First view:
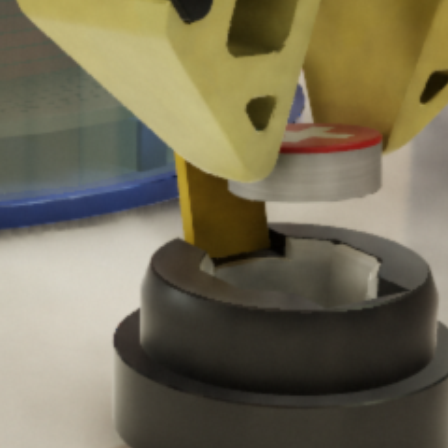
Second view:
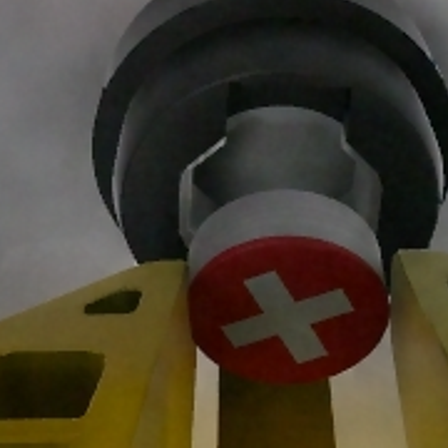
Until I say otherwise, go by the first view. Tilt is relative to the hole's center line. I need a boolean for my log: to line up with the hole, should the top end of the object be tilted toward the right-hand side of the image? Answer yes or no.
yes

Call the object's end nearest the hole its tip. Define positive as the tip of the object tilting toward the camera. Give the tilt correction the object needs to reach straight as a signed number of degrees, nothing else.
-5
